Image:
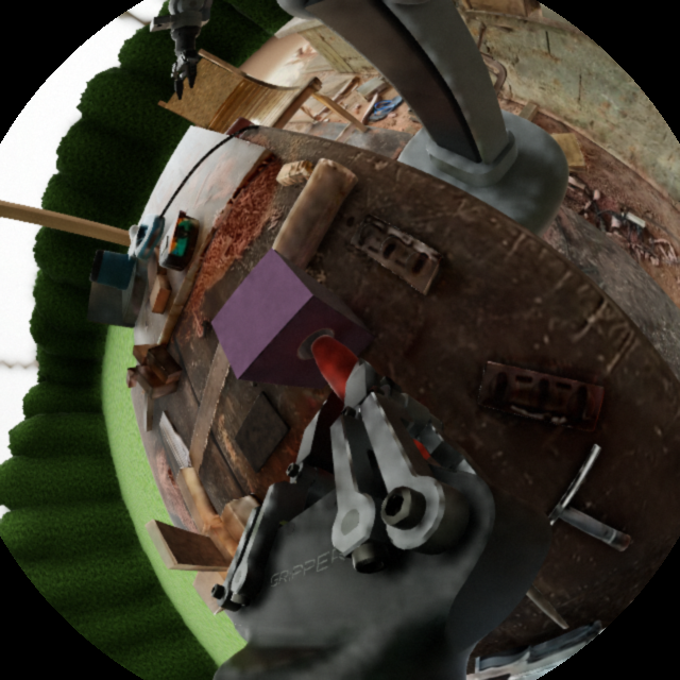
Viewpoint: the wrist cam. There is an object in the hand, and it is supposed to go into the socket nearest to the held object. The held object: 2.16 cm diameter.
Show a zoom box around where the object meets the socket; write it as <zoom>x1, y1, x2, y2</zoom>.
<zoom>260, 300, 370, 410</zoom>
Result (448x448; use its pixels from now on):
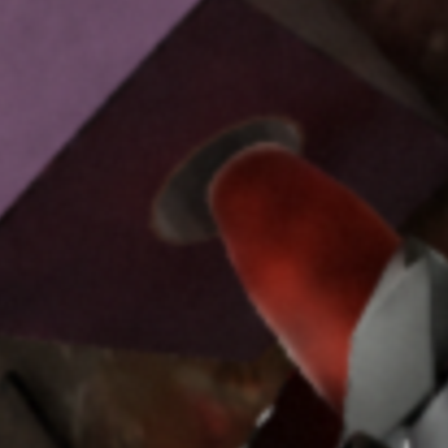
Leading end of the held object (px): x=247, y=177
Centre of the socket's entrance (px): x=229, y=182
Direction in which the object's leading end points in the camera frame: [-0.57, -0.65, 0.50]
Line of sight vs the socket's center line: 61°
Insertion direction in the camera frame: [-0.57, -0.69, 0.45]
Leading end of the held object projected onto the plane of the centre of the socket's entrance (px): x=245, y=175
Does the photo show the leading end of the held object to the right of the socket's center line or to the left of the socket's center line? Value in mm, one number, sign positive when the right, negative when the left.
2.5
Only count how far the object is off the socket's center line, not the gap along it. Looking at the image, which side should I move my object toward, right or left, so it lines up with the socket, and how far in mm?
Left, 2.5 mm
